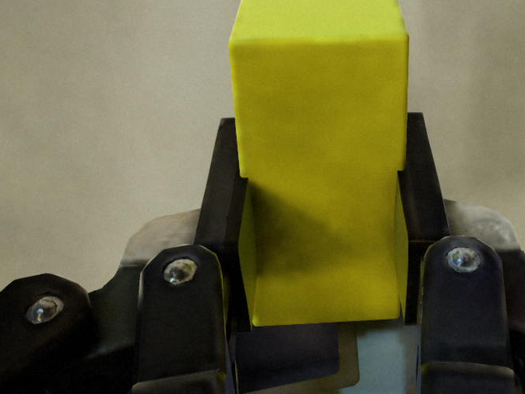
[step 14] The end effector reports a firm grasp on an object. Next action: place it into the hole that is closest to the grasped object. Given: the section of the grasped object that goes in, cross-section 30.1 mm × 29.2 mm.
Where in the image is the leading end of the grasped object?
(326, 276)
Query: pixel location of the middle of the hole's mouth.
(265, 333)
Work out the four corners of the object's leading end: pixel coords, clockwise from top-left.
(260, 238), (387, 232), (402, 320), (252, 328)
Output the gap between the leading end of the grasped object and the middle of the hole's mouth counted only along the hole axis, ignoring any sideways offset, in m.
0.0055
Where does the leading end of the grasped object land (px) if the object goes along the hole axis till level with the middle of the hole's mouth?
(331, 296)
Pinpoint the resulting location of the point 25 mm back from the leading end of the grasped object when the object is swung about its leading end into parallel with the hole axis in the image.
(299, 178)
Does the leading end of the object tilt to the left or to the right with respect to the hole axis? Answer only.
left
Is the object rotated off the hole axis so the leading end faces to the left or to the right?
left
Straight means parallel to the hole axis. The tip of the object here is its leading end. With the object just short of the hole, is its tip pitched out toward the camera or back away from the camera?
Back away from the camera
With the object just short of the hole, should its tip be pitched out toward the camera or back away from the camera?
Out toward the camera
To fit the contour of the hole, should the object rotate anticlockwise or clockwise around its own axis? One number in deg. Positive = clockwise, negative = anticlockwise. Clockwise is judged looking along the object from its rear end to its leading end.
-1
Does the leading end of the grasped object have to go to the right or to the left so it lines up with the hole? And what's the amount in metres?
0.0155 m left
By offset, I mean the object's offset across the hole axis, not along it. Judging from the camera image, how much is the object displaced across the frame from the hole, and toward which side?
15.5 mm toward the right
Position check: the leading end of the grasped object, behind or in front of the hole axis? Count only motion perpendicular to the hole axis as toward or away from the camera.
behind
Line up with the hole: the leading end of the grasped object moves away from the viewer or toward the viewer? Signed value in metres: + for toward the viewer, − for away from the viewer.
+0.0045
